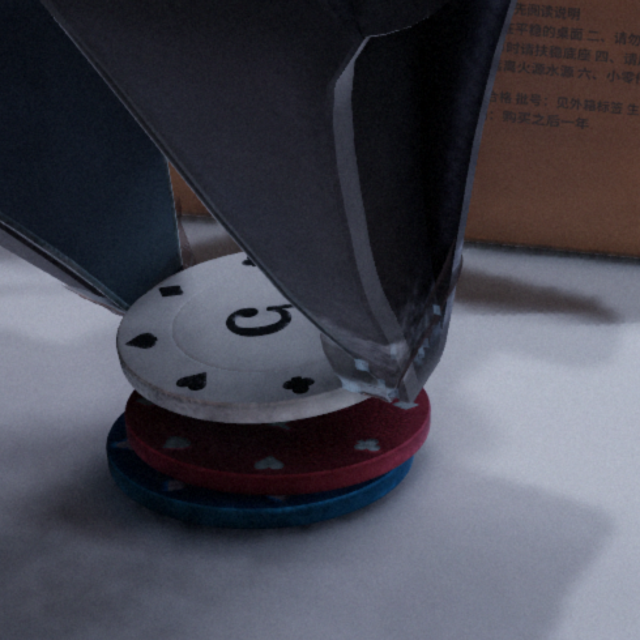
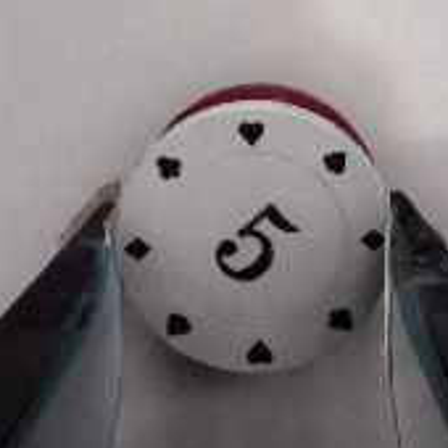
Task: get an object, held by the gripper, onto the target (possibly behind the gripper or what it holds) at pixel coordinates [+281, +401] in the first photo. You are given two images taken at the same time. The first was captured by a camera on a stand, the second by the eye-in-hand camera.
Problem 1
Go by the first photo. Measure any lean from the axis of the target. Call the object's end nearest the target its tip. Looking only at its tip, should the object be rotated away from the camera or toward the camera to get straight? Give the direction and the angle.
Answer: Toward the camera, 7°
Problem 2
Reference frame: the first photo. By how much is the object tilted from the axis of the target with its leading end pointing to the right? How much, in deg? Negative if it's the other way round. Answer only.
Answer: +6
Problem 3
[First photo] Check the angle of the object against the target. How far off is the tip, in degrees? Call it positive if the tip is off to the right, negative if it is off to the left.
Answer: +6°
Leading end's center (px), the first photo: x=279, y=337
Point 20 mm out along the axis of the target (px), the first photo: x=274, y=254
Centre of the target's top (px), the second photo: x=258, y=212
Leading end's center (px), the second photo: x=255, y=231
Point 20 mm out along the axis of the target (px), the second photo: x=253, y=267
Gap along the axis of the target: 8.9 mm
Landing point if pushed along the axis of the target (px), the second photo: x=257, y=210
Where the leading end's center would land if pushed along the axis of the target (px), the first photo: x=281, y=400
